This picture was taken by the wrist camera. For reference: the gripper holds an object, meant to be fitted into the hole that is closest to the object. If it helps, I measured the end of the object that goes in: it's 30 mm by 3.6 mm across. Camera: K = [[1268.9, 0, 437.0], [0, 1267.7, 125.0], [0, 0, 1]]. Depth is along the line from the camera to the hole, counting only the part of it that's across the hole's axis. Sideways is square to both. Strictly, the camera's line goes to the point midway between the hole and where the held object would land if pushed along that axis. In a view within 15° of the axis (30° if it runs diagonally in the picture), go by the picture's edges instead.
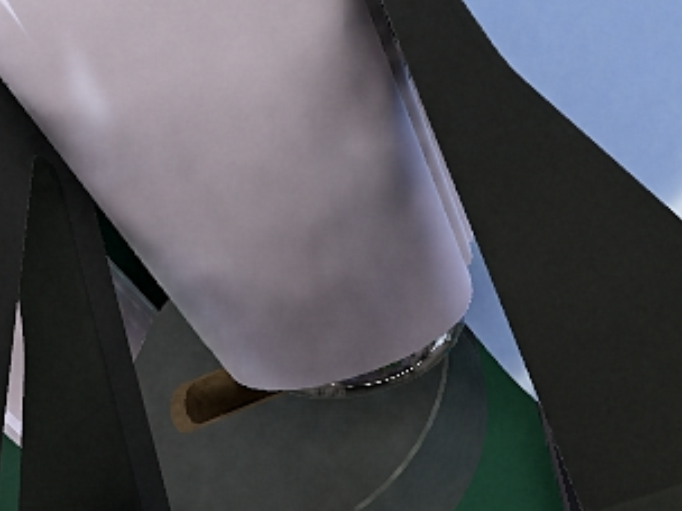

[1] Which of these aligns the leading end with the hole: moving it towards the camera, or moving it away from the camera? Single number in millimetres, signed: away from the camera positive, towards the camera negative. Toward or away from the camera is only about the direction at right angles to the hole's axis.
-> 16.7

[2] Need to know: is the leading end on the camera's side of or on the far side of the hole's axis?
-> camera's side

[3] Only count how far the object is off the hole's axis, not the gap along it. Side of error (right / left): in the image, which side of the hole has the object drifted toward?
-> Right

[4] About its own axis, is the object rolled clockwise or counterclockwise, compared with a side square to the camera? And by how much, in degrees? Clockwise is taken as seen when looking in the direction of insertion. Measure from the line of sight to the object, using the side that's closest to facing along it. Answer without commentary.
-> 14 degrees clockwise

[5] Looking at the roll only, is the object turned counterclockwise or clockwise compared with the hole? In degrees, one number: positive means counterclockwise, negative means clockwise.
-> -1

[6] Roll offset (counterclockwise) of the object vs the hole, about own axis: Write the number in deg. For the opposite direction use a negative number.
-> -1
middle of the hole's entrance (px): [281, 369]
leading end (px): [386, 383]
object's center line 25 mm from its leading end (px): [342, 304]
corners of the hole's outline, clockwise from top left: [182, 387], [373, 310], [383, 350], [188, 428]
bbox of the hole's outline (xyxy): [182, 310, 383, 428]
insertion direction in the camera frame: [0.29, 0.55, 0.78]
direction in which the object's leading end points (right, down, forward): [0.21, 0.59, 0.78]
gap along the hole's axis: 2.6 mm
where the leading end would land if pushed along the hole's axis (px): [392, 390]
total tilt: 5 degrees
